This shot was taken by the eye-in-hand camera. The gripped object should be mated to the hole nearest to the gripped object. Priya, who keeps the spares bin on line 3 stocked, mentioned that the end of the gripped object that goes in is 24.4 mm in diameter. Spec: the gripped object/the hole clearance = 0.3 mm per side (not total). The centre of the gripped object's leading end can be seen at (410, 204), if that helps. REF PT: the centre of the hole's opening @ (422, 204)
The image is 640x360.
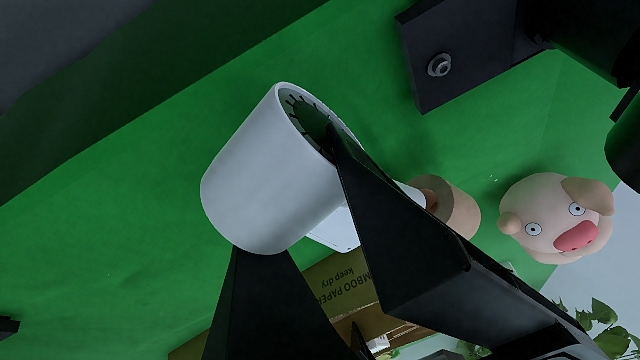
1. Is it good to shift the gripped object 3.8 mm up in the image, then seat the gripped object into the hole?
Not yet. Swing the gripped object's rear end 3° up in the image and 9° away from the camera, pivoting on its leading end. Then make that move, and guide it straight in.
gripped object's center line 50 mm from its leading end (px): (378, 194)
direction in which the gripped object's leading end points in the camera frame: [0.63, 0.18, 0.75]
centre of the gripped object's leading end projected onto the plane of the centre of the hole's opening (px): (421, 208)
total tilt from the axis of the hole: 9°
